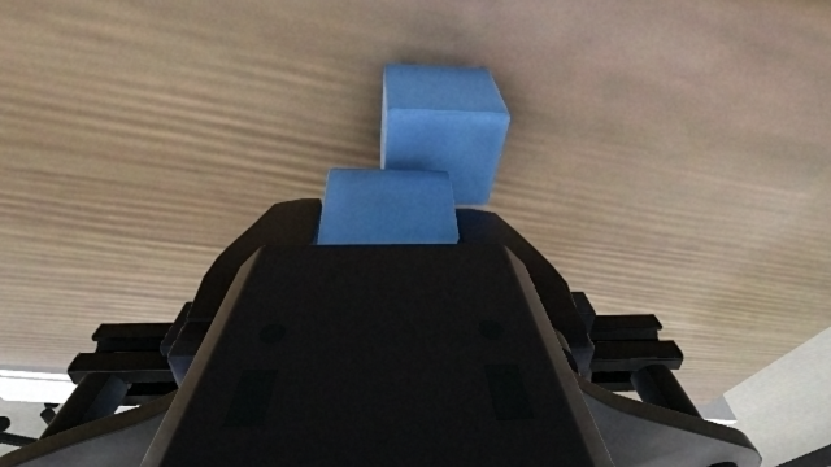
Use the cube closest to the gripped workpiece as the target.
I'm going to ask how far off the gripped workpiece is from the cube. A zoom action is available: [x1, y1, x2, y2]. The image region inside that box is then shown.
[180, 0, 590, 410]
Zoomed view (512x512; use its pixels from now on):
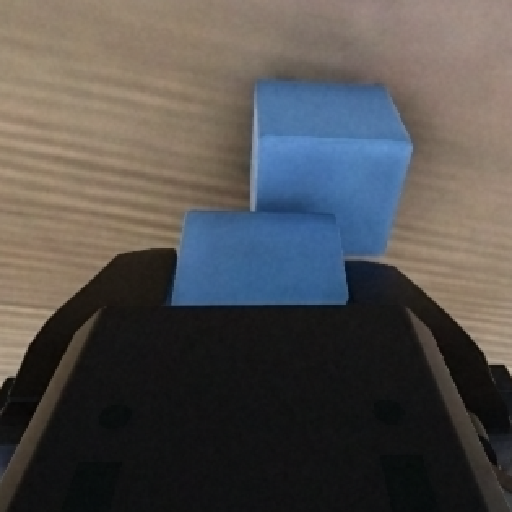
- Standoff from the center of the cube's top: 4 mm
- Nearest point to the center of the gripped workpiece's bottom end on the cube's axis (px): (330, 218)

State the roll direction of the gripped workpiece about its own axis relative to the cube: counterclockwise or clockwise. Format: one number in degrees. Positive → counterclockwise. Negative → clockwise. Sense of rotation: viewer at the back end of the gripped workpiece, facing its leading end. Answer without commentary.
0

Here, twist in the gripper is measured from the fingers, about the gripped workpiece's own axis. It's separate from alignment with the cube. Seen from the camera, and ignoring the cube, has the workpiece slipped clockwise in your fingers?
Yes

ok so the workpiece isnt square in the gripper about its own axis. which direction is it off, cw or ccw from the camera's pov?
cw

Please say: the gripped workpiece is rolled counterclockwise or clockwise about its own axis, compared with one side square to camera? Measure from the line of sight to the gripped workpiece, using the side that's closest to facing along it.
Clockwise

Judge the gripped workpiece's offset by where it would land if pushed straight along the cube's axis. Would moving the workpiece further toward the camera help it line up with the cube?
Yes

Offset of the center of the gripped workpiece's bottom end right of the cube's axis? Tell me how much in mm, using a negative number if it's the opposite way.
-15
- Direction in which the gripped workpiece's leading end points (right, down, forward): [-0.05, -0.74, 0.67]
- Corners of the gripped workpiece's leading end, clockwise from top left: (184, 207), (338, 212), (321, 308), (192, 306)
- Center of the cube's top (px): (327, 205)
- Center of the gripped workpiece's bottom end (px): (259, 263)
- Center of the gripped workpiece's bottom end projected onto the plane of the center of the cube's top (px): (259, 249)
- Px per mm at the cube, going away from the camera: 4.0
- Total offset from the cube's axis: 18 mm
